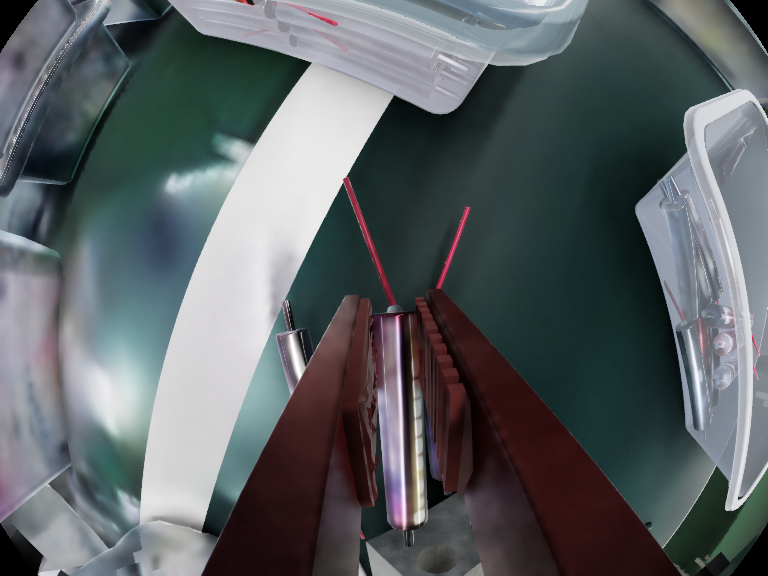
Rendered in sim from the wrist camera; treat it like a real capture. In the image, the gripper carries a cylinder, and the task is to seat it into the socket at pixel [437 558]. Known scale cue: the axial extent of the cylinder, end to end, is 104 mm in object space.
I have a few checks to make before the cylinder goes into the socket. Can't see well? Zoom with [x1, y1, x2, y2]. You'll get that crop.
[330, 396, 510, 576]
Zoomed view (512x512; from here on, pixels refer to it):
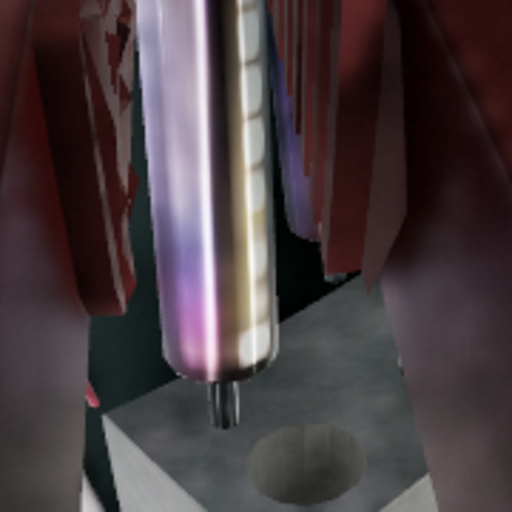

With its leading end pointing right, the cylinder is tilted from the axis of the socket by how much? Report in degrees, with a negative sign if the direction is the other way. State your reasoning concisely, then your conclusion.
Leading end at (224, 422)
30 mm back along its center line: (210, 194)
If it were straight, that would be at (205, 206)
The difference has a component of 4.7 px right
At about 11.03 px/mm, that's 4.7 / 11.03 = 0.4 mm
Its back end leans asin(0.4 / 30) = 1° that way, so its leading end points left
So: -1

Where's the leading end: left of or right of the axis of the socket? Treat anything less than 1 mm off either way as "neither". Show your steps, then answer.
Leading end at (224, 422), socket at (306, 462)
Gap along the axis ≈ 5.5 mm
Pushed straight in, it lands at (227, 453)
Its miss has a component of 78.2 px left
Scale that way ≈ 9.46 px/mm
Offset = 78.2 / 9.46 = 8.3 mm
So: Left

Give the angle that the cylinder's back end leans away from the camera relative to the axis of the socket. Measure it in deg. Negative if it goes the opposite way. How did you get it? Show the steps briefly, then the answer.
If it were straight, the cylinder would be seen about 43° from end-on
It's seen about 47° from end-on
Its back end leans 47 - 43 = 4° farther from the camera, so its leading end points closer to the camera
So: 4

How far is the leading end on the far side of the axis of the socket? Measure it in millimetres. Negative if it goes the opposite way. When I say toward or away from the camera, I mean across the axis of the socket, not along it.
2.4

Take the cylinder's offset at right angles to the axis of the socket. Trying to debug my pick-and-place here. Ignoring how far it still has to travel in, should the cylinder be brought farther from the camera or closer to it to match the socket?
Closer

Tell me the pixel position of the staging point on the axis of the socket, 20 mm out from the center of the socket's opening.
(303, 338)

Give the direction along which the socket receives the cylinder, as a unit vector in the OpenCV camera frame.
[0.09, 1.00, -0.01]

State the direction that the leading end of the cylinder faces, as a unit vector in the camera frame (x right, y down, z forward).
[0.07, 0.99, -0.08]
